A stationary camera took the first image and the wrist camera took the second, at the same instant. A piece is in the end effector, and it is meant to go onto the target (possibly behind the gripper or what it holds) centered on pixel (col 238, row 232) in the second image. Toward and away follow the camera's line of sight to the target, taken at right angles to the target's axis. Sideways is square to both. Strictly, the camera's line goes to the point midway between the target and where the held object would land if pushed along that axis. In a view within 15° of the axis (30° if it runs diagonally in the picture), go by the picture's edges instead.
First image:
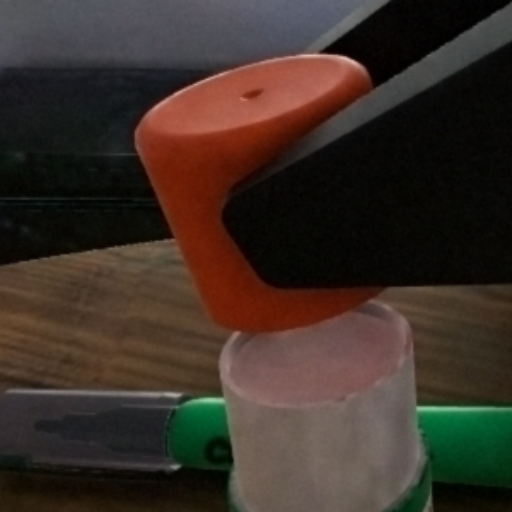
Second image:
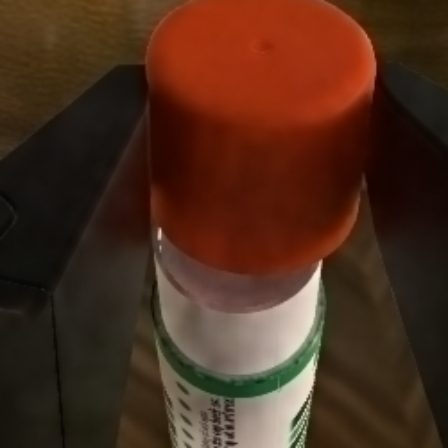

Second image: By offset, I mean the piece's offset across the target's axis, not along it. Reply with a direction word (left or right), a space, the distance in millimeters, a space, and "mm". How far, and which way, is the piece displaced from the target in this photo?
right 2 mm

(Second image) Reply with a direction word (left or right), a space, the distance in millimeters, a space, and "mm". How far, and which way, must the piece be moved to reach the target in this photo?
left 2 mm

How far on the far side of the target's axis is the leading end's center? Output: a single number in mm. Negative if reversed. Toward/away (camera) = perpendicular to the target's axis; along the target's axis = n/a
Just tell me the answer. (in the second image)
0

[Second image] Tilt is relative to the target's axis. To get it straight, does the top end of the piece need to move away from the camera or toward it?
Toward

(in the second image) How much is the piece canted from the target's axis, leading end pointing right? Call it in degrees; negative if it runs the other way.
-1

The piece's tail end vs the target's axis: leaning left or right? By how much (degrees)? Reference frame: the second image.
1 deg right
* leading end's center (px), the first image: (315, 267)
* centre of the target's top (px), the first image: (318, 346)
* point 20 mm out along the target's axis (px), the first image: (303, 204)
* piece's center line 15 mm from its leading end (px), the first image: (276, 159)
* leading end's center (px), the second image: (253, 193)
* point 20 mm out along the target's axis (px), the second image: (238, 145)
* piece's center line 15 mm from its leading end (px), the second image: (258, 102)
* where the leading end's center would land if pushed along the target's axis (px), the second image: (252, 235)
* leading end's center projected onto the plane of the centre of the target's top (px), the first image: (322, 336)
